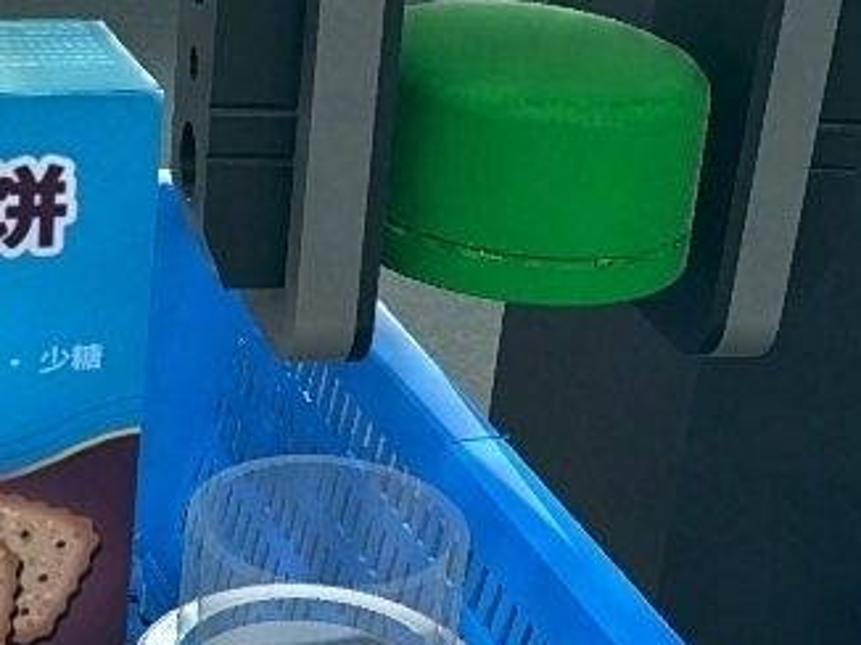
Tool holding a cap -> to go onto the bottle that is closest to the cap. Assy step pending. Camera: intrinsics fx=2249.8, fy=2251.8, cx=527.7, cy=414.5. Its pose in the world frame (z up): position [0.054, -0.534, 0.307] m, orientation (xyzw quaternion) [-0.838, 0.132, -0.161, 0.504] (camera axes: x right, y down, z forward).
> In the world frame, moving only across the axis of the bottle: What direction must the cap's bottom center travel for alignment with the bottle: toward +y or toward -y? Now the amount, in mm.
-y, 2.4 mm
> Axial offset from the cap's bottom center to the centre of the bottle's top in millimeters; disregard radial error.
25.8 mm
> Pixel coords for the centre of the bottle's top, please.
(329, 521)
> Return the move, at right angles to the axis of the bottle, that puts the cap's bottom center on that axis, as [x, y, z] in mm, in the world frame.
[-14.7, -2.4, 0.0]
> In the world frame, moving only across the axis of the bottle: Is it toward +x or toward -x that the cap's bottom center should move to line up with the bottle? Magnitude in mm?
-x, 14.7 mm
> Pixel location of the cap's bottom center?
(511, 235)
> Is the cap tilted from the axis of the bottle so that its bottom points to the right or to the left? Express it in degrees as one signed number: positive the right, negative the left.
0
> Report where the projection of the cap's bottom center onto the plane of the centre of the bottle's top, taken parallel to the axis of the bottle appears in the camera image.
(473, 496)
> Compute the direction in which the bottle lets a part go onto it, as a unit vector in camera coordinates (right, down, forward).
[-0.14, 0.89, 0.44]
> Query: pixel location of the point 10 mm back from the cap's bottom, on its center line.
(526, 125)
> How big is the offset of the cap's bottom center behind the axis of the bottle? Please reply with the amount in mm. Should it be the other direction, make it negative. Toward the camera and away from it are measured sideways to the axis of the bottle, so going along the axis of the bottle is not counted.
8.0
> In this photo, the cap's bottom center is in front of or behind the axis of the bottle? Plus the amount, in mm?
Behind, 8.0 mm
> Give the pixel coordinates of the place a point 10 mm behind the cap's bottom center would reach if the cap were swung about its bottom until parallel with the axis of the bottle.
(526, 126)
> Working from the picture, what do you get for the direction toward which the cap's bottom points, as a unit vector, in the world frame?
[-0.01, -0.02, -1.00]
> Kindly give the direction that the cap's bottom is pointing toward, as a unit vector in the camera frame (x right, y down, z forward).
[-0.14, 0.90, 0.42]
